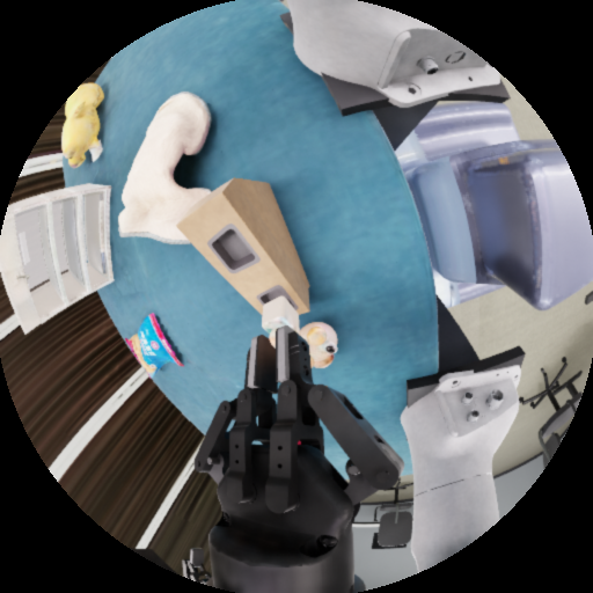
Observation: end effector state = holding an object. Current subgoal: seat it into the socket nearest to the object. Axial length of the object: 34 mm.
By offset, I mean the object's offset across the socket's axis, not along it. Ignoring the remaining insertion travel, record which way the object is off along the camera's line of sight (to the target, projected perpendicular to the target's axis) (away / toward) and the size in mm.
Toward, 19 mm
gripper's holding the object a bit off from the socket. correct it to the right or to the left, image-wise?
to the left
